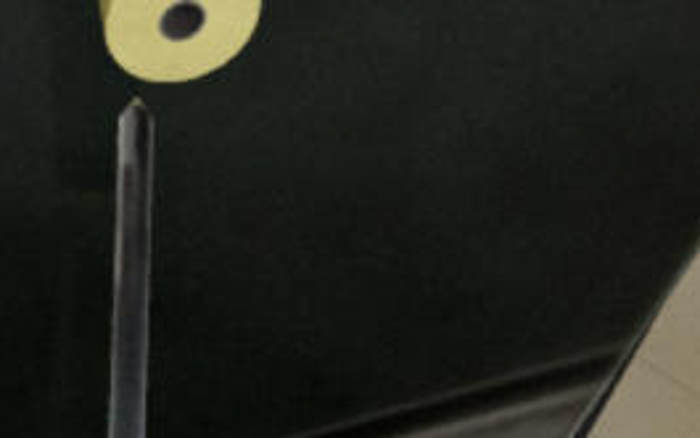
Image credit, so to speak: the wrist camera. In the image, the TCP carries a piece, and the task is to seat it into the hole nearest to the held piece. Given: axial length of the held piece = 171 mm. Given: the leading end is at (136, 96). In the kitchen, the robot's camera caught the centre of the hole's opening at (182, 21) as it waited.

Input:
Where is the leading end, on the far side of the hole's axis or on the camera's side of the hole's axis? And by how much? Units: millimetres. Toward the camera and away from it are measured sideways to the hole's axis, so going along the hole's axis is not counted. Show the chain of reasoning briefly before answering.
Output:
Leading end at (136, 96), hole at (182, 21)
Gap along the axis ≈ 10.6 mm
Pushed straight in, it lands at (123, 5)
Its miss has a component of 30.6 px towards the camera
Scale that way ≈ 7.31 px/mm
Offset = 30.6 / 7.31 = 4.2 mm
Final answer: Camera's side, 4.2 mm

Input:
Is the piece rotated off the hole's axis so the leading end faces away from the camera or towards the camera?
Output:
Away

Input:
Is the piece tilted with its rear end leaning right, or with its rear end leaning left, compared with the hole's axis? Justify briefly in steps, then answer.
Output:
Leading end at (136, 96)
30 mm back along its center line: (130, 358)
If it were straight, that would be at (174, 360)
The difference has a component of 43.0 px left
At about 9.37 px/mm, that's 43.0 / 9.37 = 4.6 mm
Its rear end leans asin(4.6 / 30) = 9° that way, so its leading end points right
Final answer: Left

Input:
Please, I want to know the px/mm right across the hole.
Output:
9.0

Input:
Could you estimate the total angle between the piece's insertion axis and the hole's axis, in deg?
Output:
9°
